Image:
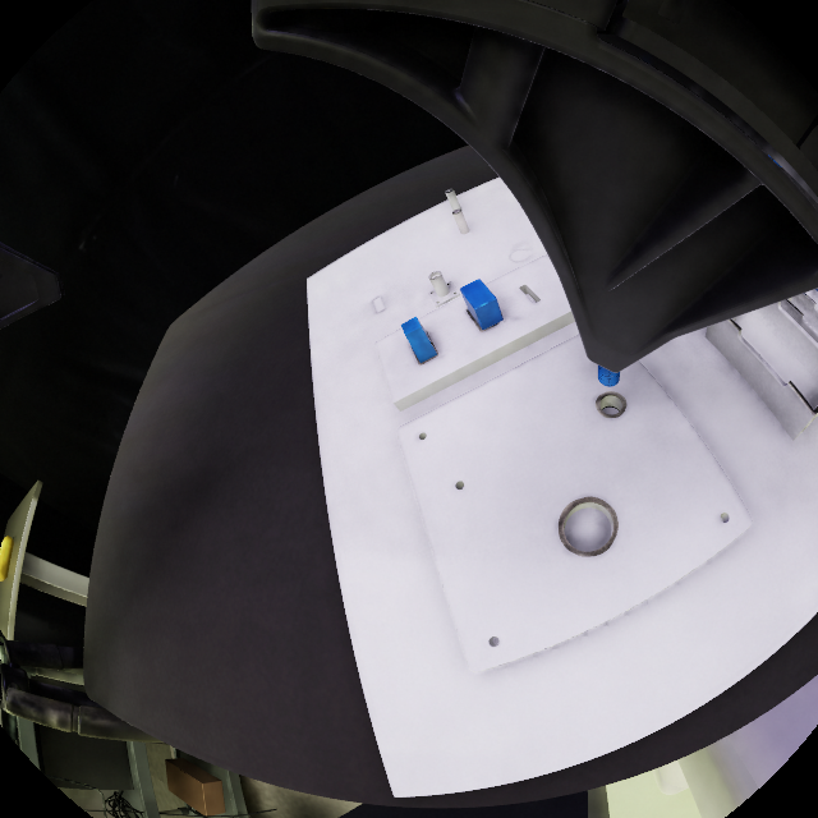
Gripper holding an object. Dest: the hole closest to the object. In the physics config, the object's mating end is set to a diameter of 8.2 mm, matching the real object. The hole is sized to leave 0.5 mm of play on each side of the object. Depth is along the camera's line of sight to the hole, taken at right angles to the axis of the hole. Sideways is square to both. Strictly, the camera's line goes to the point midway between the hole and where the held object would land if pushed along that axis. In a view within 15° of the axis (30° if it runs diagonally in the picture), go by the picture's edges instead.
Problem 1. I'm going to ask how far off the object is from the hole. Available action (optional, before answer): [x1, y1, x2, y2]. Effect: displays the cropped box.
[550, 360, 680, 490]
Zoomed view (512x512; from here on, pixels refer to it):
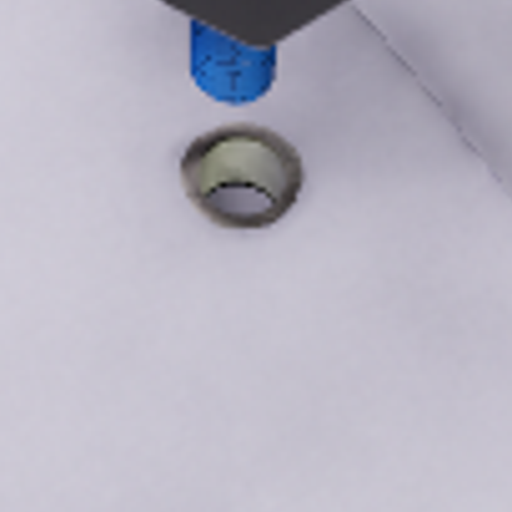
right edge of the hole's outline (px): [286, 178]
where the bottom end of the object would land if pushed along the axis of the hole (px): [227, 166]
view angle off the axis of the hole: 32°
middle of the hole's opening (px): [242, 174]
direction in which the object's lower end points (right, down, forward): [0.43, 0.52, 0.74]
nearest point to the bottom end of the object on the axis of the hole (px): [248, 79]
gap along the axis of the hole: 16.3 mm
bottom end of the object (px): [232, 70]
